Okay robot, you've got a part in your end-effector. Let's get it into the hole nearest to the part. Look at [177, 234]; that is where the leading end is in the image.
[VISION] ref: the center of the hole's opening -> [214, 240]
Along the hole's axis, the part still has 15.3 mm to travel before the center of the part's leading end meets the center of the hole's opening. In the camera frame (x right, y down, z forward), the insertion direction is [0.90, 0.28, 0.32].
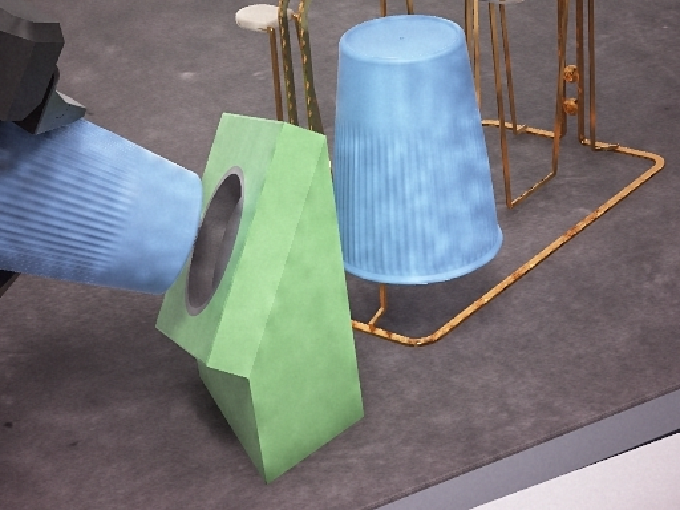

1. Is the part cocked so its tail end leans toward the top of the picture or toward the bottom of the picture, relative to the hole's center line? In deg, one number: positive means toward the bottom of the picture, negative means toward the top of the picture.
-1

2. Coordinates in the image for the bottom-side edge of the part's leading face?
[158, 295]

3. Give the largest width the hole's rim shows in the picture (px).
141

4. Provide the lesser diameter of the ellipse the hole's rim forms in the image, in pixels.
36

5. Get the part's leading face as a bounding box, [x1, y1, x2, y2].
[151, 173, 204, 295]

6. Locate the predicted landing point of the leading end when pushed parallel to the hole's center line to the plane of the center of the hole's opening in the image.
[209, 244]

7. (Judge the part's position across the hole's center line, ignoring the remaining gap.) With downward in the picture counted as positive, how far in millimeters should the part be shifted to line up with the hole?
-2.1 mm

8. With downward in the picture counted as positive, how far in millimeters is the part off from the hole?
+2.1 mm

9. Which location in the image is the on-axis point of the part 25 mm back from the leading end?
[125, 218]

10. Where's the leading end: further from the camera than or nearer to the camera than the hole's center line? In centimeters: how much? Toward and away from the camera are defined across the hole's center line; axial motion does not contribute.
Hard to tell from this view: somewhere between 0.20 cm further and 1.20 cm further. A closer look or another angle would help.

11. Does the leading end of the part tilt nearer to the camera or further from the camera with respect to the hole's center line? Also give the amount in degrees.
4° further

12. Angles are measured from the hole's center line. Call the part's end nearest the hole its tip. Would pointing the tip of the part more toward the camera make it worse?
No
